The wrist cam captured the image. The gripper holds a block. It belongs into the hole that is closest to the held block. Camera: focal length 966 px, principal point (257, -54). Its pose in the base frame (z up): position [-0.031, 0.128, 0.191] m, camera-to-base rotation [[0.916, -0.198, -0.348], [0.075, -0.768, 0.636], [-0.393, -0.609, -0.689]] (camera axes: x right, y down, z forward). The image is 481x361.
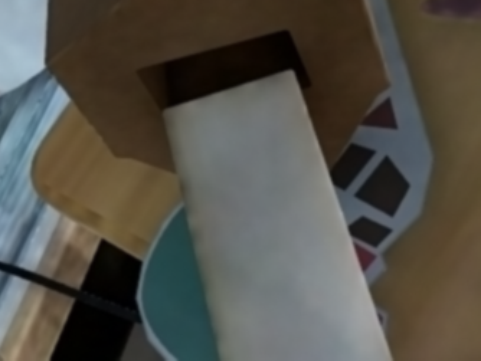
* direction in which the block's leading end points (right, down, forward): [-0.26, -0.75, 0.61]

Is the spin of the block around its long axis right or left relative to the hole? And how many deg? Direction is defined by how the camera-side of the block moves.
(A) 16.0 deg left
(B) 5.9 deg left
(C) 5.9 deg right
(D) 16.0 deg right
C

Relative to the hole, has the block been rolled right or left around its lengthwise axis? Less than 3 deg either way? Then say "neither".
right

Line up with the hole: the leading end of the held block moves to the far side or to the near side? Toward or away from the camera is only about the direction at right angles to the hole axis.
near side

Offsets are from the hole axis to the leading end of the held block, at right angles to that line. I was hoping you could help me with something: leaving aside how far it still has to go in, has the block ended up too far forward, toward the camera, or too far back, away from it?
back

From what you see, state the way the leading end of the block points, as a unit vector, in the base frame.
[-0.30, 0.94, 0.14]

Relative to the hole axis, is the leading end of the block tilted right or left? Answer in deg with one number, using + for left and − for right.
8.4

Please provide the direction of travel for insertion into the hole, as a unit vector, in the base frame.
[-0.20, 0.98, 0.00]
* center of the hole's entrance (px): (226, 78)

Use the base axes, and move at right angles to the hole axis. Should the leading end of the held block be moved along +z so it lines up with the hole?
yes
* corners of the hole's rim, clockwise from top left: (134, 69), (288, 28), (312, 86), (169, 123)
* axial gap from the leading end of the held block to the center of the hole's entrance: 4.9 mm
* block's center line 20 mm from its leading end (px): (262, 207)
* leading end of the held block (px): (233, 106)

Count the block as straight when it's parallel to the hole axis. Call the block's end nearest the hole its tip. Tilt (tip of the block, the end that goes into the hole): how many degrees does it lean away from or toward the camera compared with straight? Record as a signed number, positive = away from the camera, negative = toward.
-5.3°

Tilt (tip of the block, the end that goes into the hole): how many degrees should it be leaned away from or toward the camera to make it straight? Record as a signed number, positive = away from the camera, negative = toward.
5.3°
